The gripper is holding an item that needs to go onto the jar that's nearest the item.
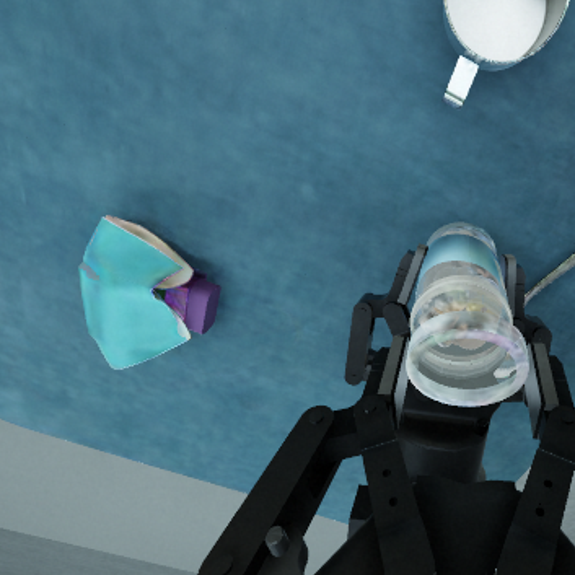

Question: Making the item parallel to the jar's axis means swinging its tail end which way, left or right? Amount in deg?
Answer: right, 1 degree

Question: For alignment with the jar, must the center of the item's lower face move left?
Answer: yes

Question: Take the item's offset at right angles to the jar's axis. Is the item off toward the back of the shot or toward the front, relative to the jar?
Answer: Toward the front

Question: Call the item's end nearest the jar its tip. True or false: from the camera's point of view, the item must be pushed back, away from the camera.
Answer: True

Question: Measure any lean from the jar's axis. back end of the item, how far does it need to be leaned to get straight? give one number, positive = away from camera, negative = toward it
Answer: -10°

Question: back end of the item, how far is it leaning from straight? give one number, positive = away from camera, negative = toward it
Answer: +10°

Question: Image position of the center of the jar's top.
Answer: (462, 340)

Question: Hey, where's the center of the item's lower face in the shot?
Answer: (467, 353)

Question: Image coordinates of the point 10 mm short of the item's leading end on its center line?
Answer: (467, 370)

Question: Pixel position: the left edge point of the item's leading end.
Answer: (408, 353)

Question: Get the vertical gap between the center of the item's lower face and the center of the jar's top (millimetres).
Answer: 14.3 mm

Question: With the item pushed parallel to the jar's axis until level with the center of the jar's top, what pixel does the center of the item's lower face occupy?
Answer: (466, 335)
